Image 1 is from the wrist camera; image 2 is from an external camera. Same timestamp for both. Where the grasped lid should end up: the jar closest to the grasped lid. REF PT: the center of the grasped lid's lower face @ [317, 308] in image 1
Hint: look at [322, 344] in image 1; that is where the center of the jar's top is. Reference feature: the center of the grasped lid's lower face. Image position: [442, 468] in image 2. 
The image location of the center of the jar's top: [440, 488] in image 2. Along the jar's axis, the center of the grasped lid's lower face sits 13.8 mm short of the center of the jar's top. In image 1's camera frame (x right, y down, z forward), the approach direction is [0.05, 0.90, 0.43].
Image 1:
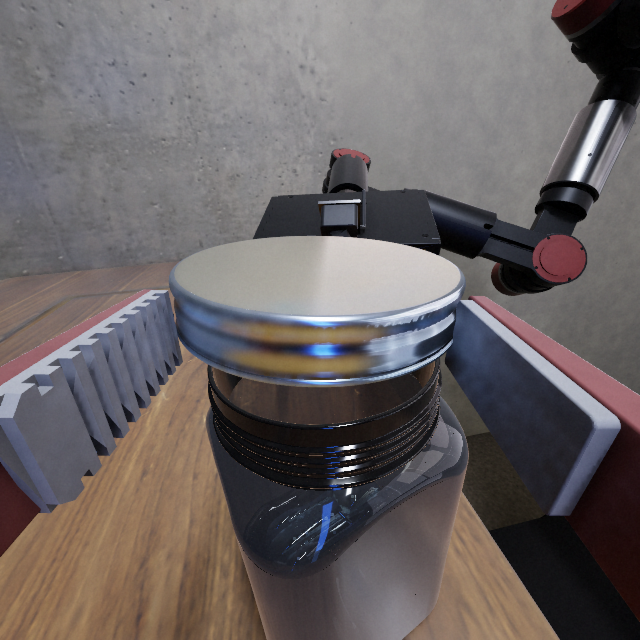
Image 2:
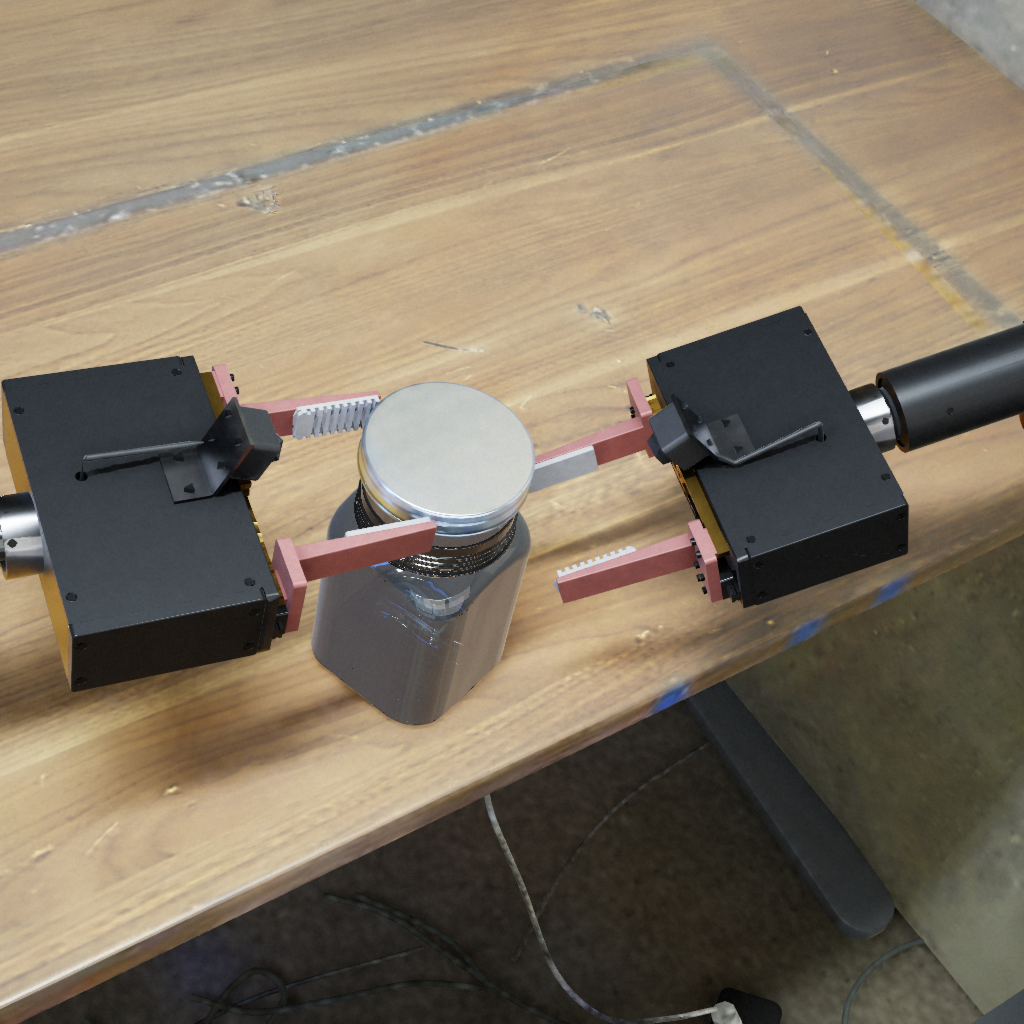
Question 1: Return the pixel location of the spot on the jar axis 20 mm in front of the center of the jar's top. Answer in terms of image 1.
[319, 289]
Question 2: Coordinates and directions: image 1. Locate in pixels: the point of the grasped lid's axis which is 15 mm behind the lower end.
[318, 262]
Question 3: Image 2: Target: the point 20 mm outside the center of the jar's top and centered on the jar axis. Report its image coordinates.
[446, 460]
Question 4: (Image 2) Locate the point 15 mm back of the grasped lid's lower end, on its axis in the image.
[448, 448]
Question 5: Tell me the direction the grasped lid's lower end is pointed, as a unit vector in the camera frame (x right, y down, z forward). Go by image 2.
[-0.20, 0.60, 0.77]
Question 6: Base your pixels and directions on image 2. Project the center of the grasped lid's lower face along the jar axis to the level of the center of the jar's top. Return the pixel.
[438, 487]
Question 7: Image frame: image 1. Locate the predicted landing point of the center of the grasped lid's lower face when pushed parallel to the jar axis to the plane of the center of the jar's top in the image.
[320, 345]
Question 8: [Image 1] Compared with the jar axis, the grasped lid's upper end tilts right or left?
right
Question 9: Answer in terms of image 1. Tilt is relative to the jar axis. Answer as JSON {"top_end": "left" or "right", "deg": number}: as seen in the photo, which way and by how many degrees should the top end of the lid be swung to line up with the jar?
{"top_end": "left", "deg": 4}
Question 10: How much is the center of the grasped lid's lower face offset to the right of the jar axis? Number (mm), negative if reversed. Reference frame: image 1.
-1
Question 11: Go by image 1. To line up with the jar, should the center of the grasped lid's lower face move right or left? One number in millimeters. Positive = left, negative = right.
-1
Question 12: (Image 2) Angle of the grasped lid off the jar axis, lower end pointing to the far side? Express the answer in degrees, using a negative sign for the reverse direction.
3
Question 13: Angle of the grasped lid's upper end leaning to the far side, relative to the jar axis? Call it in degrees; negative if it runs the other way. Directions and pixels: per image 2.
-3
